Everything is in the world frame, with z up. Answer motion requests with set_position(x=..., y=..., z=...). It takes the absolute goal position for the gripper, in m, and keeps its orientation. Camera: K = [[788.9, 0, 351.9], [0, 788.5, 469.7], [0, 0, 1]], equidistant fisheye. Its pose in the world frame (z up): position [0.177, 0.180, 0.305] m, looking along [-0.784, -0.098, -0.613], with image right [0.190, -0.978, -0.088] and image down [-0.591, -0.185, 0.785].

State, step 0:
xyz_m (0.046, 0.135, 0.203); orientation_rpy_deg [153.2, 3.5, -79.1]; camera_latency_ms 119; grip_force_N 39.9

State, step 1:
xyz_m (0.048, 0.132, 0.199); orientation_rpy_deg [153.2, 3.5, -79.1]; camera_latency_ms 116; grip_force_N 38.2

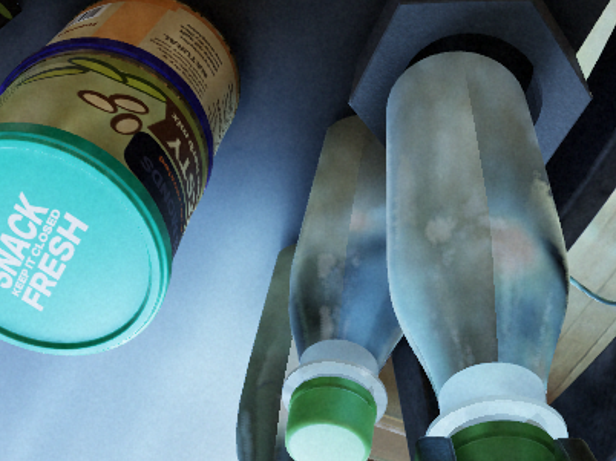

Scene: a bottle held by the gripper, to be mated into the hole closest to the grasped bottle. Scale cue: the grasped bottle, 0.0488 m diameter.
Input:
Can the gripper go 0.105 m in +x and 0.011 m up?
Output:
set_position(x=0.153, y=0.132, z=0.210)
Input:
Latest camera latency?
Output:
116 ms
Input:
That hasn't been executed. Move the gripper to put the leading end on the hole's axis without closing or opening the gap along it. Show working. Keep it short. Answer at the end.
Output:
Now at (0.048, 0.132, 0.199)
Move by (0.005, -0.004, 0.000)
x: 0.048 + 0.005 = 0.053
y: 0.132 - 0.004 = 0.128
z: 0.199 + 0.000 = 0.199
=> set_position(x=0.053, y=0.128, z=0.199)
